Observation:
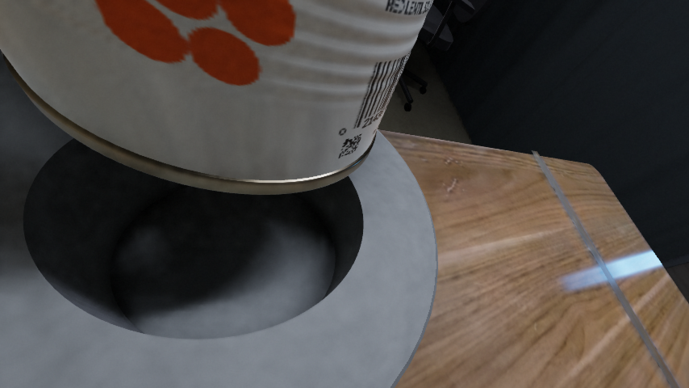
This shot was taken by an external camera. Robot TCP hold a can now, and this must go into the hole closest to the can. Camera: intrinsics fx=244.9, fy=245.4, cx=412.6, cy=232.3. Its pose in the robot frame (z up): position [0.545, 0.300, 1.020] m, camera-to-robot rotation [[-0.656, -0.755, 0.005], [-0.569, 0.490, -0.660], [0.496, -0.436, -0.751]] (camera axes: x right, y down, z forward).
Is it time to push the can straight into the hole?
Not yet. Tilt the can's tail end 4.1 deg towards the camera, pivoting on its bottom. Shift the can 0.0017 m left and 0.0230 m towards the camera. Then push it straight in.
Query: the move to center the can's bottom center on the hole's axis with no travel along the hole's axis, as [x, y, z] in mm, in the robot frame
[-18.8, 13.5, 0.0]
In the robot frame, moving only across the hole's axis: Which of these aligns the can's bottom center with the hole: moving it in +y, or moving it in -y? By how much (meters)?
0.0135 m +y
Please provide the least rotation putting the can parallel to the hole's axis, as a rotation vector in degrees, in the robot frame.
[-1, -4, 0]
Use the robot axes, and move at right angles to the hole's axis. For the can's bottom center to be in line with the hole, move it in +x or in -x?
-x
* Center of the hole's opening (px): [242, 202]
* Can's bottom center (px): [247, 89]
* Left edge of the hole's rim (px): [27, 194]
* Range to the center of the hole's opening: 8.1 cm
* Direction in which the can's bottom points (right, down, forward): [-0.46, 0.50, 0.73]
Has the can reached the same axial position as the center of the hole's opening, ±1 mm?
No
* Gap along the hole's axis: 0.0170 m
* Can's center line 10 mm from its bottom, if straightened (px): [246, 49]
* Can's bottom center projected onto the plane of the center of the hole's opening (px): [247, 138]
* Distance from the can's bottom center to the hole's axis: 0.0231 m
